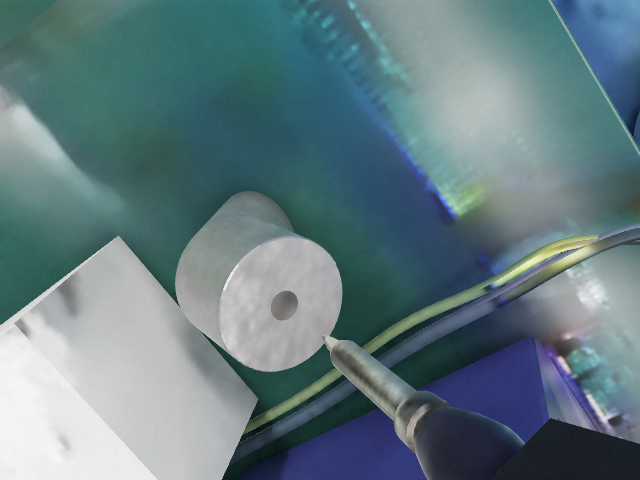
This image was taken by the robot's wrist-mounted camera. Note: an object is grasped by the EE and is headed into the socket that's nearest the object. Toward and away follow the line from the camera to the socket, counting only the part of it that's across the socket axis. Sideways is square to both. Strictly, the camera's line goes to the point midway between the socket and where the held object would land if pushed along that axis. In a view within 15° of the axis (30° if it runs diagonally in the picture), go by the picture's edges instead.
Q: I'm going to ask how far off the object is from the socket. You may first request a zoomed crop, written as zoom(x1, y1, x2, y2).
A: zoom(210, 200, 420, 410)
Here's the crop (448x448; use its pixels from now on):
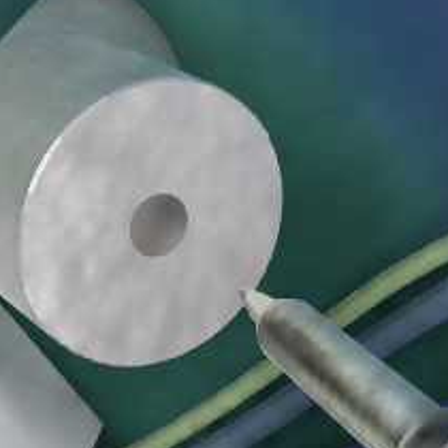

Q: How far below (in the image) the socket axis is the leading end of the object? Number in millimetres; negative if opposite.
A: +1.9

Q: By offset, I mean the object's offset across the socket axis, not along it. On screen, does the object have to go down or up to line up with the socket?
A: Up

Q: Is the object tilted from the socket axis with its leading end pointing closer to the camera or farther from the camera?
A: farther

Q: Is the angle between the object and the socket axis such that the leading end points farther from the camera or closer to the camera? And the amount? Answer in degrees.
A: farther, 11 degrees

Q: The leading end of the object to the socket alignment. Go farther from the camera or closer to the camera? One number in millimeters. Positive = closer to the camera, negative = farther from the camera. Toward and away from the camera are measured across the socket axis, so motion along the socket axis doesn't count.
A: -0.5

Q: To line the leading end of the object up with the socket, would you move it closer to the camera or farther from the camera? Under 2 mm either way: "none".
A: none

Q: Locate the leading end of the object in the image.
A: (240, 290)

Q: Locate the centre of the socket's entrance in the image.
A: (158, 225)

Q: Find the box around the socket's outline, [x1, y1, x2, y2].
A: [129, 193, 187, 257]

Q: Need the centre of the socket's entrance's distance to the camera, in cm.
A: 23.7 cm

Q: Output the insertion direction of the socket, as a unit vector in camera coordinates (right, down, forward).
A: [-0.53, -0.22, 0.82]

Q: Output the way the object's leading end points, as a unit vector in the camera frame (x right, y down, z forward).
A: [-0.36, -0.18, 0.92]

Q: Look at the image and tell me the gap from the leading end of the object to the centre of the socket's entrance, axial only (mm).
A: 25.6 mm

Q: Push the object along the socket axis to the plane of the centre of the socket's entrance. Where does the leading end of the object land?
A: (149, 234)
